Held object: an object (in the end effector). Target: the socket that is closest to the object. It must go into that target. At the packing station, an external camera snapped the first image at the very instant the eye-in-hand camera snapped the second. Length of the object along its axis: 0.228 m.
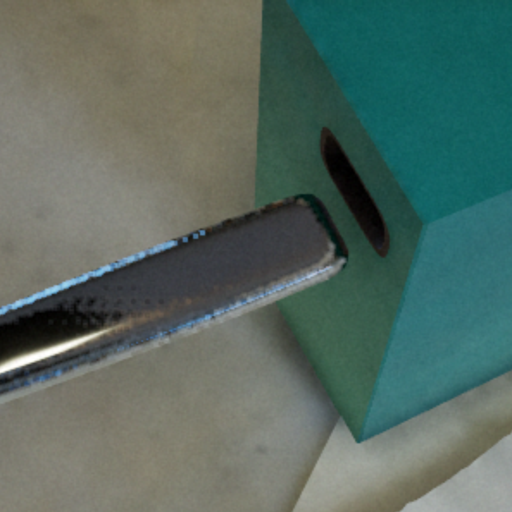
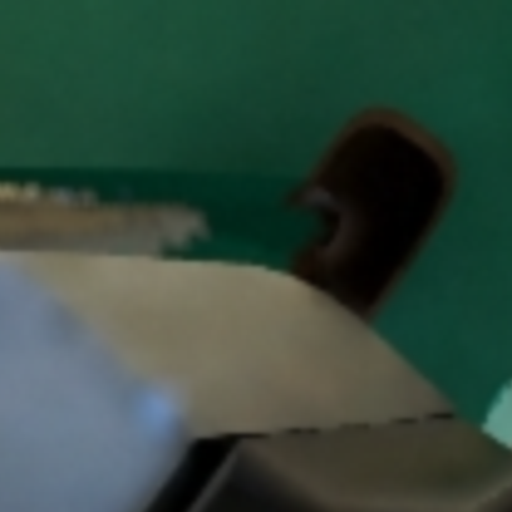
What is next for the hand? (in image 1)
Tilt the object's rear end 5 degrees toward the camera, pivoting on its leading end. Move the object 4.0 mm up in the image. Then guide it straight in.
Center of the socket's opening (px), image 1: (353, 192)
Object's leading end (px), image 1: (335, 227)
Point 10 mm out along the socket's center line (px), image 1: (296, 214)
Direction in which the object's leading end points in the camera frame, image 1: [0.87, -0.40, 0.29]
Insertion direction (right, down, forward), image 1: [0.83, -0.42, 0.37]
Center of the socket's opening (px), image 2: (349, 234)
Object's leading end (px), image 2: (289, 260)
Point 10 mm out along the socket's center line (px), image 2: (309, 245)
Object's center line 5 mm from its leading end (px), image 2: (266, 261)
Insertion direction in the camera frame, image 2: [0.40, 0.09, 0.91]
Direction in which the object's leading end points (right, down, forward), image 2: [0.43, 0.18, 0.88]
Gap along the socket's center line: 4.9 mm
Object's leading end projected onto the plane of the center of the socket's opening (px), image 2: (309, 254)
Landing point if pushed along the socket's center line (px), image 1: (363, 216)
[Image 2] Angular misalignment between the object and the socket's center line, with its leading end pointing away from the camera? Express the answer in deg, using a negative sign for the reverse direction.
0
